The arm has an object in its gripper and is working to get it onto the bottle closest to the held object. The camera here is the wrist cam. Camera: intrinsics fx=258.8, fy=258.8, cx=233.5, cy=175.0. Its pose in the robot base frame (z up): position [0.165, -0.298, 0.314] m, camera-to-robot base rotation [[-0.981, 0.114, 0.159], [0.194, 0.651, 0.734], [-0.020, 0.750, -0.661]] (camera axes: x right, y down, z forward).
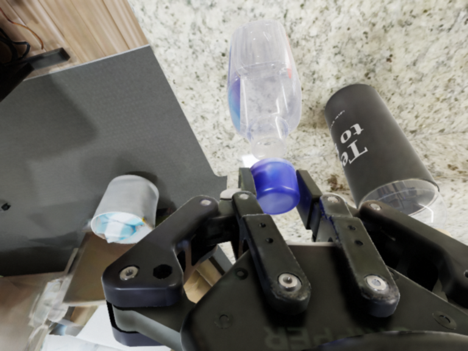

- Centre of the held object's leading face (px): (271,173)
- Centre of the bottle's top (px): (269,149)
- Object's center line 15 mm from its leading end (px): (273,192)
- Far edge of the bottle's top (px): (270,161)
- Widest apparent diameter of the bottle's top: 35 px
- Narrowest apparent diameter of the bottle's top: 25 px
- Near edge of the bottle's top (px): (267,136)
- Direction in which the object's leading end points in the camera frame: [-0.01, -0.76, 0.65]
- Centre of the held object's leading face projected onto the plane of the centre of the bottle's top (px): (268,147)
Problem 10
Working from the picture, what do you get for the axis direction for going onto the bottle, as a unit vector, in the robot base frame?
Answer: [0.00, 0.00, -1.00]
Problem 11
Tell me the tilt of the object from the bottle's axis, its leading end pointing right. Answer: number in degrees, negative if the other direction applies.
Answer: -1
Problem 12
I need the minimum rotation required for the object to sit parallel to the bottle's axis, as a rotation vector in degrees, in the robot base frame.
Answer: [1, 1, 0]
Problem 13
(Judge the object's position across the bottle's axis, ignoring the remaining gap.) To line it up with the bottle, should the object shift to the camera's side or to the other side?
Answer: the other side
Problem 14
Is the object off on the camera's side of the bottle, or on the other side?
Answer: the camera's side
